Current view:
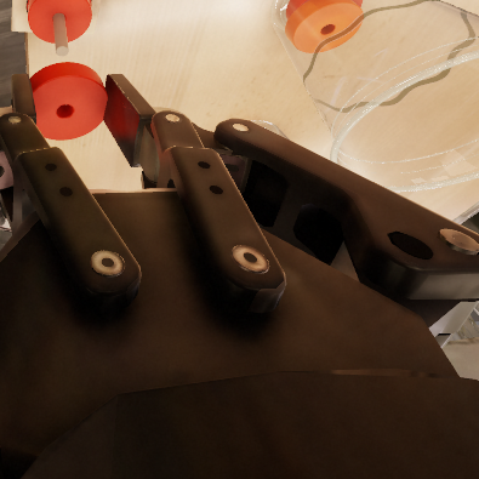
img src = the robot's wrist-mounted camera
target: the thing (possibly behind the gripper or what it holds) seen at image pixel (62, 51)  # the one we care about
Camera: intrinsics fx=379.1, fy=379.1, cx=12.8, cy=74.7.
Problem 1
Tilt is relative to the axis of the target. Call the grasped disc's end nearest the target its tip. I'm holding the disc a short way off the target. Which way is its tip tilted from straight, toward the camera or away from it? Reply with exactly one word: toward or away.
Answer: away

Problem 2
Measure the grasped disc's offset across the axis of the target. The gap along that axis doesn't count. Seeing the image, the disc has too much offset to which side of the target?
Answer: The left

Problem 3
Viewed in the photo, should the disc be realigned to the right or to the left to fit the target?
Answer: Right

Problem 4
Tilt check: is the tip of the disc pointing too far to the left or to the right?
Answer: left

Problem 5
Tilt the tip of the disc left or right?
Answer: Right
